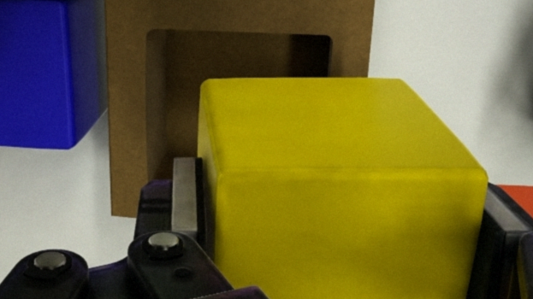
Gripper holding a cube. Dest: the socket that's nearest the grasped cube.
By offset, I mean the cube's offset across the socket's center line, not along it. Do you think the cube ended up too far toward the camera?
Yes
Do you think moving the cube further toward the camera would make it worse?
Yes
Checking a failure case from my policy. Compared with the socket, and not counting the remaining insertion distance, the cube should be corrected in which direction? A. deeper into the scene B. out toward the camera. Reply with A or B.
A
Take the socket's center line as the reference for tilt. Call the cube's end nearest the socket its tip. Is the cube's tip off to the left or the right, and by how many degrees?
The left, 12°
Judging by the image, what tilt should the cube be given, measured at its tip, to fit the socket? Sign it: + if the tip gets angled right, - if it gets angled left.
12°
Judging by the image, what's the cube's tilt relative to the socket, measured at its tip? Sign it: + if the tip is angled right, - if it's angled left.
-12°
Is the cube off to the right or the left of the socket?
It's off to the right.
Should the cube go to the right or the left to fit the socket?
It should go to the left.
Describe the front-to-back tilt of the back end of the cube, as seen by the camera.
Leaning away from the camera
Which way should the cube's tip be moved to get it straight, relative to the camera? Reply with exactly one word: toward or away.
away
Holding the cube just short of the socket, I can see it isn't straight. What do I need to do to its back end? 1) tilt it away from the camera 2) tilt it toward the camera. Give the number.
2
